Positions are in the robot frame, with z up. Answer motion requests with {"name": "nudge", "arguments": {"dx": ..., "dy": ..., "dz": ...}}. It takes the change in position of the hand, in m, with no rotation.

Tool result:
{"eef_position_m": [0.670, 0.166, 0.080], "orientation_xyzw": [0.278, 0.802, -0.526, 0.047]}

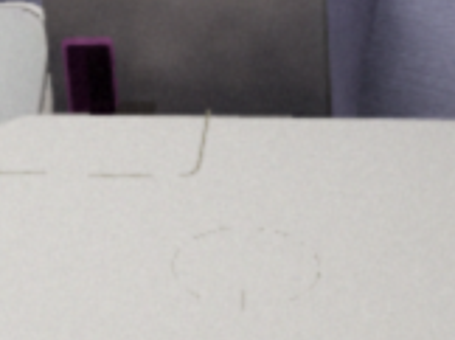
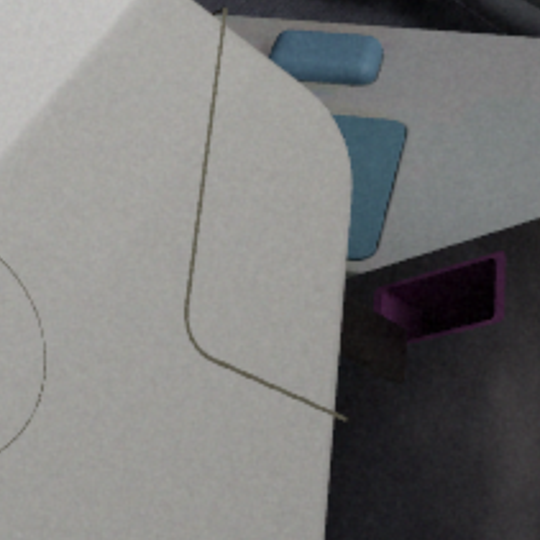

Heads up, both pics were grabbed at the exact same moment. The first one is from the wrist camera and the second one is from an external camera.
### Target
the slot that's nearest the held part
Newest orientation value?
[0.278, 0.802, -0.526, 0.047]
